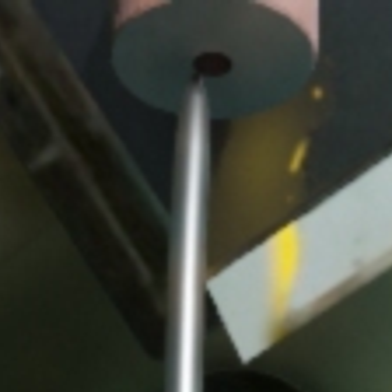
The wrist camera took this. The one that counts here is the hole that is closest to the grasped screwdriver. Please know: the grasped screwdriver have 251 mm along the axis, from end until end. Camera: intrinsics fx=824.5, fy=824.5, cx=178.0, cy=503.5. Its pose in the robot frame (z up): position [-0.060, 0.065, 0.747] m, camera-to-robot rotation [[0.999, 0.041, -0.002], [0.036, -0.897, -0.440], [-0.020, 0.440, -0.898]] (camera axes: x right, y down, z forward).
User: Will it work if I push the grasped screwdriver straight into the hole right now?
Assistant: Not yet. Tilt the grasped screwdriver's rear end 12° away from the camera, pivoting on its leading end. Move the grasped screwdriver 2 mm right and 2 mm away from the camera. Then slide it straight in.

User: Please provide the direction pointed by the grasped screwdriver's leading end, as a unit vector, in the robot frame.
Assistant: [-0.01, 0.74, -0.68]

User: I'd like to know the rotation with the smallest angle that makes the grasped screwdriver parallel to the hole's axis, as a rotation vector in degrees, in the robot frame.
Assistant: [12, 0, -1]

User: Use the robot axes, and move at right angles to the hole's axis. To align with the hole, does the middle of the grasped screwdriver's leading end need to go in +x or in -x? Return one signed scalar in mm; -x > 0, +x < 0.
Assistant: -2

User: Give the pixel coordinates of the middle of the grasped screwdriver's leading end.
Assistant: [195, 76]

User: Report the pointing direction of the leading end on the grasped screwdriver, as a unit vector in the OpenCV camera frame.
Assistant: [0.03, -0.96, 0.28]

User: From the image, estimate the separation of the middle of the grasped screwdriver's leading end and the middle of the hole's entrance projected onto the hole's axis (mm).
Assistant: 3

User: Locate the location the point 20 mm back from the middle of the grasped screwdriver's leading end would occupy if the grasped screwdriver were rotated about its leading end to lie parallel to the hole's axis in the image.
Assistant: [190, 211]
